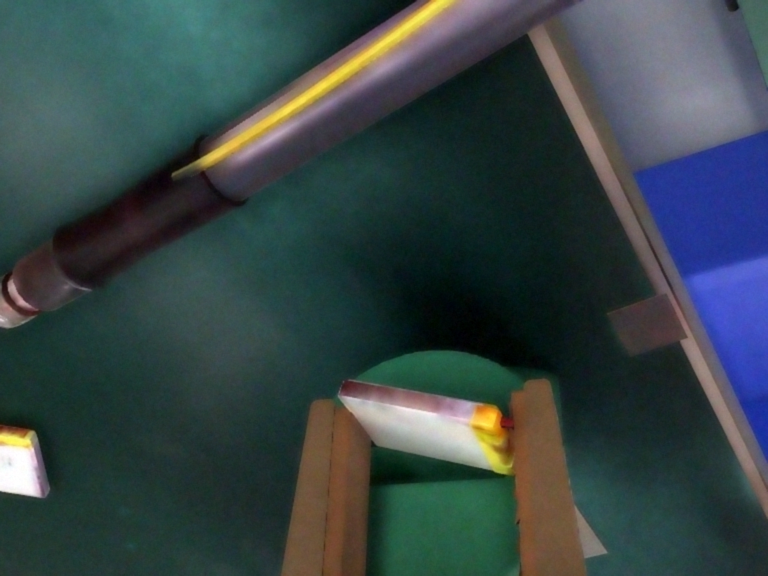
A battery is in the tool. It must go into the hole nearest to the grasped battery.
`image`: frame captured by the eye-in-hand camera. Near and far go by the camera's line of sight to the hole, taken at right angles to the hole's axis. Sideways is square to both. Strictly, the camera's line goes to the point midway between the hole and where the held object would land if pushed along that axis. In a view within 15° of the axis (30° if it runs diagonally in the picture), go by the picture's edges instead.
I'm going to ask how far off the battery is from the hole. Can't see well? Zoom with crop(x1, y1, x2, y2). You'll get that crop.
crop(300, 226, 650, 576)
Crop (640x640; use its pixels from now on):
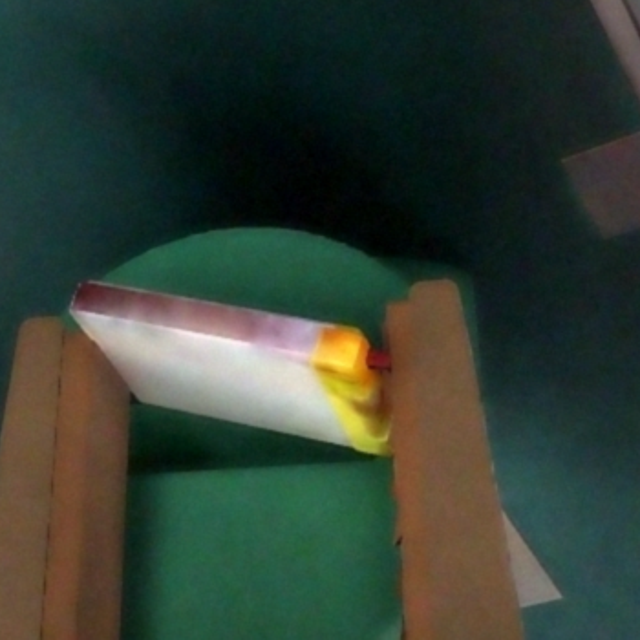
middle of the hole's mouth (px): (227, 433)
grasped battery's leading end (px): (266, 414)
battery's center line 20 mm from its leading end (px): (220, 316)
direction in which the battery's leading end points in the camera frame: [0.26, 0.59, 0.76]
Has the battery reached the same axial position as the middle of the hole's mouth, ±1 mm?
yes
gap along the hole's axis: 0.5 mm
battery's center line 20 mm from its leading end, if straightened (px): (224, 316)
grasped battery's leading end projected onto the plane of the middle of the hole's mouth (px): (267, 416)
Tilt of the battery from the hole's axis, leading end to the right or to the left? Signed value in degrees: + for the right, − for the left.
+1
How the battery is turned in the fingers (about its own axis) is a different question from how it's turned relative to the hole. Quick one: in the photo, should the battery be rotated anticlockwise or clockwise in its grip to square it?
It should be rotated anticlockwise in its grip.
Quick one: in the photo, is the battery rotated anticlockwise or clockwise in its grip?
It's rotated clockwise in its grip.
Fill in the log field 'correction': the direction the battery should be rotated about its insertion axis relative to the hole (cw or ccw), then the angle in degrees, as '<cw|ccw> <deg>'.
ccw 17
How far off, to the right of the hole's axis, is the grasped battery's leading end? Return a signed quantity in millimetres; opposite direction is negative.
+4.3
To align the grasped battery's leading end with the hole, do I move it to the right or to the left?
left
